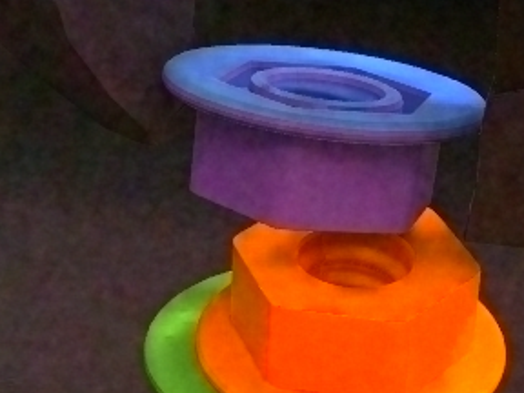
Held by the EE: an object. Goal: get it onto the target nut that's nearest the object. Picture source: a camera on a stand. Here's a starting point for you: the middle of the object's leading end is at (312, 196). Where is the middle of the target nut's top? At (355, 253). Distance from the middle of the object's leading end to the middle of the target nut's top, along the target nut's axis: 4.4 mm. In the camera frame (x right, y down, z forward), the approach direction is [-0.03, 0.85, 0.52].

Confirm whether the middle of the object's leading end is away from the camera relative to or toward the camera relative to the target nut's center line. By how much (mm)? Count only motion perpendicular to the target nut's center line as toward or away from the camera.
Away, 4.0 mm
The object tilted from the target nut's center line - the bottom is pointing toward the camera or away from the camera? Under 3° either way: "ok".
Toward
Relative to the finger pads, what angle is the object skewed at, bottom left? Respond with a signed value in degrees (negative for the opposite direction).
1
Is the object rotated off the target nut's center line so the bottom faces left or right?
Left
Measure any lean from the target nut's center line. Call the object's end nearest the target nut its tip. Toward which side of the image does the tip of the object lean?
Left
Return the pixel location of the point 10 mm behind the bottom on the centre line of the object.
(323, 106)
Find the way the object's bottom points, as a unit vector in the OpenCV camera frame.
[-0.12, 0.94, 0.32]
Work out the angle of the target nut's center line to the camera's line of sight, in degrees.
58°
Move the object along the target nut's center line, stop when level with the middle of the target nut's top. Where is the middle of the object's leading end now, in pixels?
(310, 231)
